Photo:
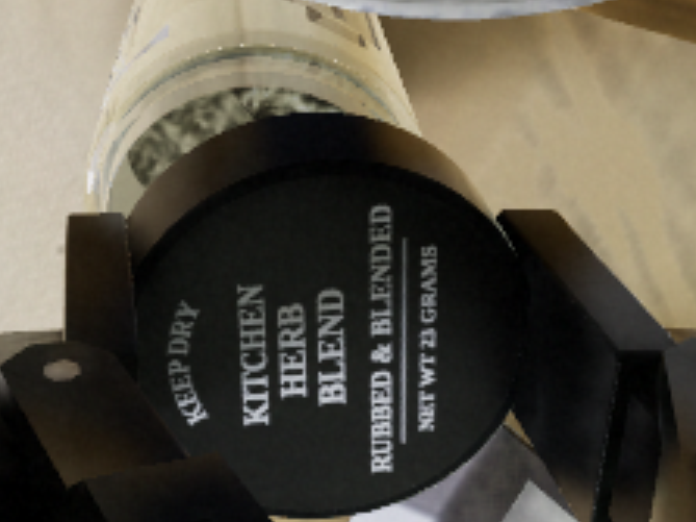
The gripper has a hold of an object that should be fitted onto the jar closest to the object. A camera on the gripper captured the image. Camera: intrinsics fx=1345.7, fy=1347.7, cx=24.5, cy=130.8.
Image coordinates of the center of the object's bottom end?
(302, 291)
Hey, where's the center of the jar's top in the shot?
(256, 235)
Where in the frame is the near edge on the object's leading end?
(293, 111)
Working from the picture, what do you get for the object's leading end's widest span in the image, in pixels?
397 px
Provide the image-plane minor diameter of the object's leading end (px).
339 px
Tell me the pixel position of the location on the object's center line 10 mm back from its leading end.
(317, 334)
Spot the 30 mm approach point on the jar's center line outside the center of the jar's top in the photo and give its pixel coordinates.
(259, 348)
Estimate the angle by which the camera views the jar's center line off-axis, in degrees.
24 deg
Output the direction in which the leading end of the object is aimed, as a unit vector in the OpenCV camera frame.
[0.02, -0.39, 0.92]
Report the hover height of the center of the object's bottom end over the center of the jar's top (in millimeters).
5 mm
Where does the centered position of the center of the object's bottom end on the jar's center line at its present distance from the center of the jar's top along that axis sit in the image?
(256, 252)
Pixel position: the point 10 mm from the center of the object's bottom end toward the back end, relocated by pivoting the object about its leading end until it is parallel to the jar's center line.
(306, 329)
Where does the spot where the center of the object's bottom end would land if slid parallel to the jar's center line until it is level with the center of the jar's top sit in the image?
(300, 273)
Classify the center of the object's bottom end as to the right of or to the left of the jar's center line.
Right
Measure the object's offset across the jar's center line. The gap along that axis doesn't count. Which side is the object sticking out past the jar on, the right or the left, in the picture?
right
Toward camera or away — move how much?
6 mm toward the camera.
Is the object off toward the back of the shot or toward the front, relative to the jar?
Toward the back
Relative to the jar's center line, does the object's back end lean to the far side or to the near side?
Far side
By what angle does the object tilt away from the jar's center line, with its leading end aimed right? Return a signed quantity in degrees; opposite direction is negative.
-7
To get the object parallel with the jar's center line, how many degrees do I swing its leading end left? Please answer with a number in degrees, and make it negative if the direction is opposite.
-7
